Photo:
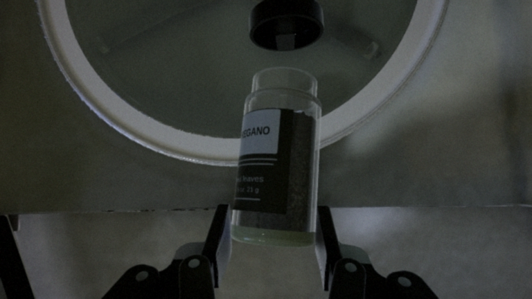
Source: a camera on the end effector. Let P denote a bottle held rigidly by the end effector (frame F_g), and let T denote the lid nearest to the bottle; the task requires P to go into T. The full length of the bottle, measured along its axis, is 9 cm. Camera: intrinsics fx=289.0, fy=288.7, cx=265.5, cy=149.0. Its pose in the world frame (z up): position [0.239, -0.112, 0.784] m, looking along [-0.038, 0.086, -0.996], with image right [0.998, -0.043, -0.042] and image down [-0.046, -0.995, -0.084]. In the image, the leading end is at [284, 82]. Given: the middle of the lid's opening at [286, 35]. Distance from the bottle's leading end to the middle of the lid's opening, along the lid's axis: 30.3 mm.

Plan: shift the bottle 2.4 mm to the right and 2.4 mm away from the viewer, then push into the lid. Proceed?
Not yet. Tilt the bottle's back end 7 deg to the right and 7 deg away from the viewer, pivoting on its leading end. Then make that move, and slide it straight in.
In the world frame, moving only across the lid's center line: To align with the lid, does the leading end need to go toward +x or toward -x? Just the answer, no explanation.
+x
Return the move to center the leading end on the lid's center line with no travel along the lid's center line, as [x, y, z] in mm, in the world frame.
[2.5, 0.0, -2.3]
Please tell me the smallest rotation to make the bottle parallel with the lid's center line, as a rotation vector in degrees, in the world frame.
[7, 0, 7]
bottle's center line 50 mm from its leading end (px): [278, 166]
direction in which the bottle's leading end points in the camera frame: [0.09, -0.97, 0.22]
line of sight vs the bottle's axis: 64 deg
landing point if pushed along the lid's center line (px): [282, 33]
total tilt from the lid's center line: 10 deg
